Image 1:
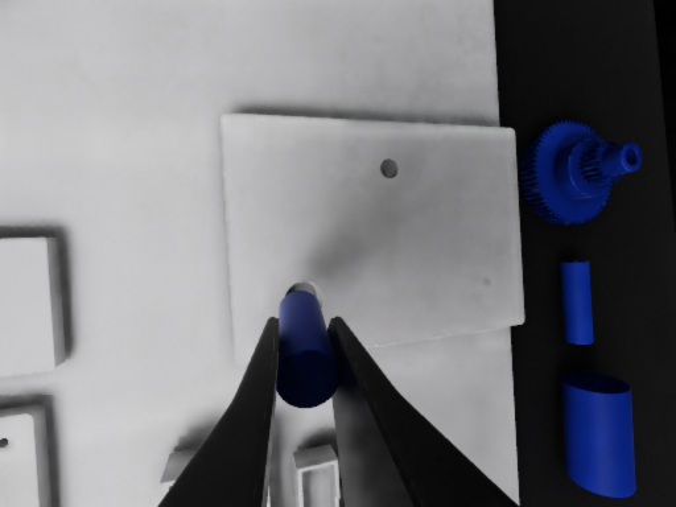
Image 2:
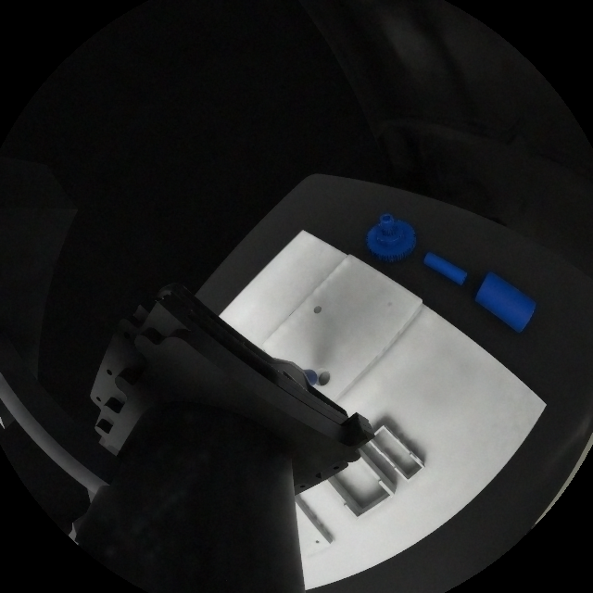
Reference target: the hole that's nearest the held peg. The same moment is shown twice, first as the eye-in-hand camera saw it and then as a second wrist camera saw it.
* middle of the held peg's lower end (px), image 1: (299, 309)
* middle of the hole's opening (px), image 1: (304, 300)
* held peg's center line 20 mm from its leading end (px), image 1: (302, 331)
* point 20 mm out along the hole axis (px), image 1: (313, 307)
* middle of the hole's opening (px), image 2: (321, 377)
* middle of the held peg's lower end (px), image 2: (309, 377)
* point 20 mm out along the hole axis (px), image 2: (313, 373)
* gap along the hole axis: 1.97 cm
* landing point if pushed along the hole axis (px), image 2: (317, 381)
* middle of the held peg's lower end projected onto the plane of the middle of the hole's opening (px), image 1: (292, 303)
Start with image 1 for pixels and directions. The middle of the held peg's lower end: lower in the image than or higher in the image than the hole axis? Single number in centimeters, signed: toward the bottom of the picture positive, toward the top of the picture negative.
0.08
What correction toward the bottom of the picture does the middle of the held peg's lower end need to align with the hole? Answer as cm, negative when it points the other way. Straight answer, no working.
-0.08
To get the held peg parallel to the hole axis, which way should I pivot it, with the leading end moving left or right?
left
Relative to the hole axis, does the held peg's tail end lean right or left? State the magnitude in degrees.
7.3 degrees left
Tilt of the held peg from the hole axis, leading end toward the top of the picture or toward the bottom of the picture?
up
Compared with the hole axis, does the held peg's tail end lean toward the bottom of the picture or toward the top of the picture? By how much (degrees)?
11.4 degrees down
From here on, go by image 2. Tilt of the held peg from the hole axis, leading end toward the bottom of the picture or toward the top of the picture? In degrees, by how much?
Can't tell exactly from this view: probably between 26.0 degrees up and 10.0 degrees down. A closer look or another angle would help.
